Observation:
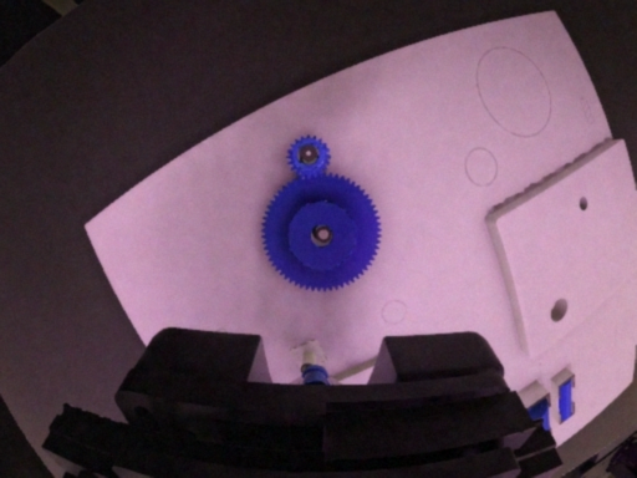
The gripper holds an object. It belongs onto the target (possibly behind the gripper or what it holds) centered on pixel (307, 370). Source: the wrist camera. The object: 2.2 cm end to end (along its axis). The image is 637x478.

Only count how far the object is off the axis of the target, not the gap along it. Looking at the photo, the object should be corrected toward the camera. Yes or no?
Yes
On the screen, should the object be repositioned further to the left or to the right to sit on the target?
It should be repositioned further to the left.
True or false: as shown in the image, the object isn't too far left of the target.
True
